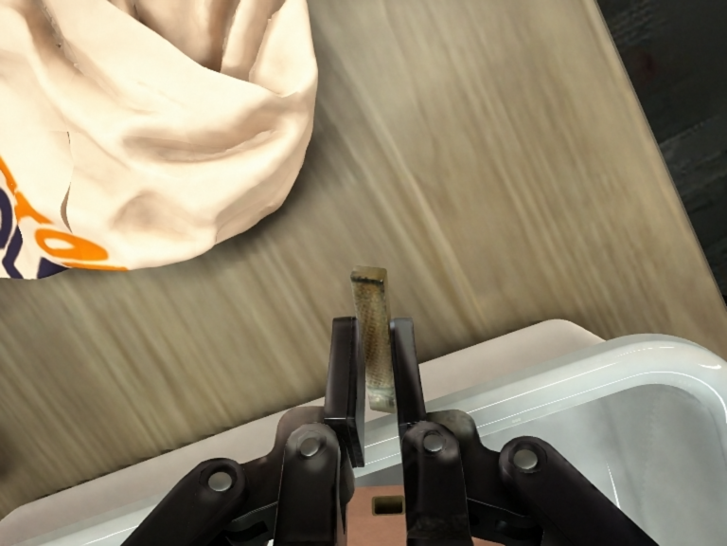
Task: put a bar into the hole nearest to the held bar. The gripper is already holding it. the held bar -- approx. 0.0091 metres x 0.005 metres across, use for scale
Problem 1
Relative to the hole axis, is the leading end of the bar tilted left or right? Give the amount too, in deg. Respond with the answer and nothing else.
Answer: 1° right

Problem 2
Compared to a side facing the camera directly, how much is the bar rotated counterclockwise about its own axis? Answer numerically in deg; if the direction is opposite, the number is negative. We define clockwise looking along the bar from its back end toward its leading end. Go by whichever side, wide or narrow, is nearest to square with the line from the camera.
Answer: -19

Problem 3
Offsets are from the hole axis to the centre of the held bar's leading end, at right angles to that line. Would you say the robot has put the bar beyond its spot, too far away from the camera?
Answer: No

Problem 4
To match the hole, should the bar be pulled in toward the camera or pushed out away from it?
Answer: Pushed out

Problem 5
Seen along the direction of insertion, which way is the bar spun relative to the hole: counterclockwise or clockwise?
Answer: It's spun clockwise.

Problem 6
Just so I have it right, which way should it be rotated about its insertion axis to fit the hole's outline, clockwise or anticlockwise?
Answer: Anticlockwise

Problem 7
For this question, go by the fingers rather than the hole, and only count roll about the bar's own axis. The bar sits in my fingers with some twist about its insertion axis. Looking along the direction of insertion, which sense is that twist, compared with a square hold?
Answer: Clockwise

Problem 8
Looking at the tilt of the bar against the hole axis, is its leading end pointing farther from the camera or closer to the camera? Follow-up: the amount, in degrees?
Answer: 8° farther

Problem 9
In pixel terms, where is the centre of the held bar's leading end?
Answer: (384, 406)

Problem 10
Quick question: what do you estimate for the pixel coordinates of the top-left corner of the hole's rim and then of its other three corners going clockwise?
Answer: (374, 497), (401, 496), (402, 513), (374, 514)

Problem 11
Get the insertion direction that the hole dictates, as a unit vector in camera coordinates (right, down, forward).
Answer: [0.08, 0.83, 0.55]

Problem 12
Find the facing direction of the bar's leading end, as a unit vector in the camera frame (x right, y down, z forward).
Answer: [0.10, 0.75, 0.66]

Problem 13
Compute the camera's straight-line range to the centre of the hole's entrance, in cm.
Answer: 22.8 cm

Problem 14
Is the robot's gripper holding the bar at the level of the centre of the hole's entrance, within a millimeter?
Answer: No

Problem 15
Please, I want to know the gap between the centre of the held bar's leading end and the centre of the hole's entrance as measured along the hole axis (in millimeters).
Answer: 60.1

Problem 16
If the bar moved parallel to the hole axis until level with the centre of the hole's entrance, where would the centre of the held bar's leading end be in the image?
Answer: (393, 510)

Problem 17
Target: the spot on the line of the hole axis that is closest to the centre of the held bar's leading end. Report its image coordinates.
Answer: (378, 401)
